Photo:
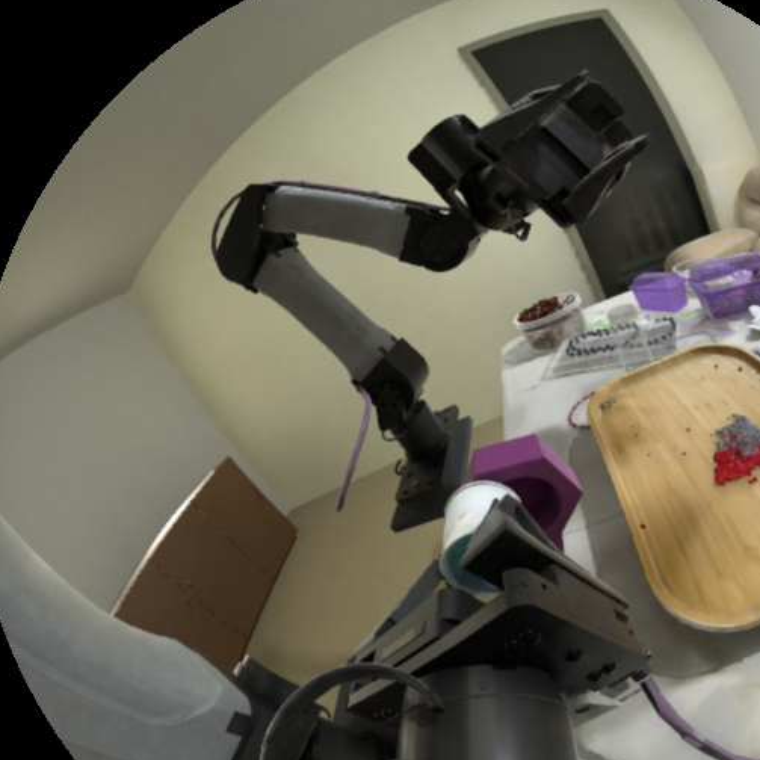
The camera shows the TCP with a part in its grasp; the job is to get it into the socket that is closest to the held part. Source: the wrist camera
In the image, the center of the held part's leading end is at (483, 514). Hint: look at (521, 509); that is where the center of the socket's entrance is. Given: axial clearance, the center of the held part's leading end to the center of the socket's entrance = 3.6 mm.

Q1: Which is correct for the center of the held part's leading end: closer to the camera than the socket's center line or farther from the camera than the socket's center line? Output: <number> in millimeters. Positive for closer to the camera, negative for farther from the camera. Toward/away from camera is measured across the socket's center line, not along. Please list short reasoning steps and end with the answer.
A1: Leading end at (483, 514), socket at (521, 509)
Gap along the axis ≈ 3.6 mm
Pushed straight in, it lands at (483, 510)
Its miss has a component of 5.6 px closer to the camera
Scale that way ≈ 1.17 px/mm
Offset = 5.6 / 1.17 = 4.8 mm
Final answer: 4.8
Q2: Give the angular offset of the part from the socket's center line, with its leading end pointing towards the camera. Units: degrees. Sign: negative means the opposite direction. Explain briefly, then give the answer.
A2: If it were straight, the part would be seen about 42° from end-on
It's seen about 36° from end-on
Its back end leans 42 - 36 = 6° closer to the camera, so its leading end points farther from the camera
Final answer: -6
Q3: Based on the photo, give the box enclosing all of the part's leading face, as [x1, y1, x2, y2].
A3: [444, 480, 522, 543]
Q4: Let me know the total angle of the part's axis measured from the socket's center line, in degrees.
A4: 6
